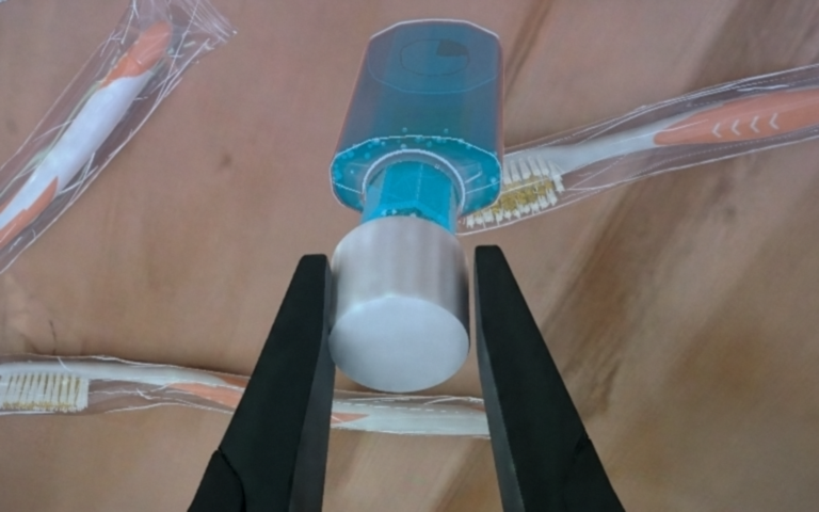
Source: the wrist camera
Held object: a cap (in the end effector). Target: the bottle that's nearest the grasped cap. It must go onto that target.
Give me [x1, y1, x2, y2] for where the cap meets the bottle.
[180, 90, 510, 420]
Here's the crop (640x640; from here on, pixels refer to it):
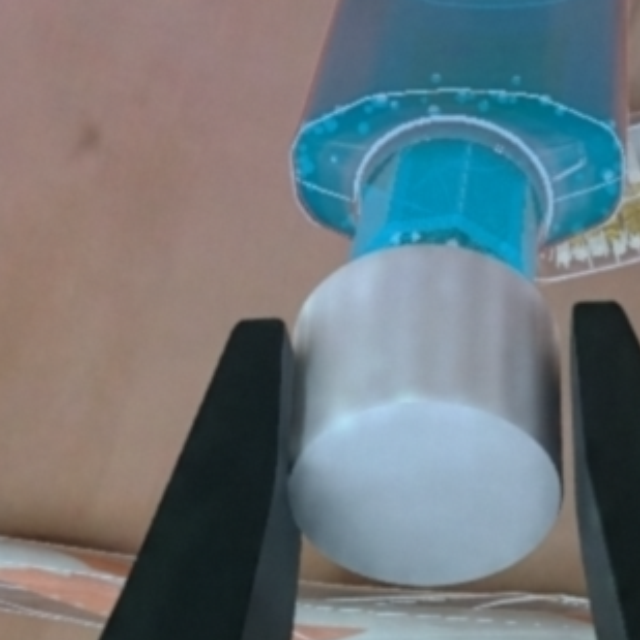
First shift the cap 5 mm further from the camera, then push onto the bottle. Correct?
No. Swing the cap's tail end 5 deg to the left and 6 deg nearer to the camera, pivoting on its leading end. Then make that move, and push it straight on.
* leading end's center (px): (427, 344)
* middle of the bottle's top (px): (440, 292)
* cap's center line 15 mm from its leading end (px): (425, 470)
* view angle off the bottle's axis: 35 deg
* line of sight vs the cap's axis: 43 deg
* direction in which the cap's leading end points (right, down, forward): [0.00, -0.67, 0.74]
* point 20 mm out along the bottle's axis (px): (419, 423)
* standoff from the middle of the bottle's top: 15 mm
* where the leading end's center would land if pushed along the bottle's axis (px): (441, 251)
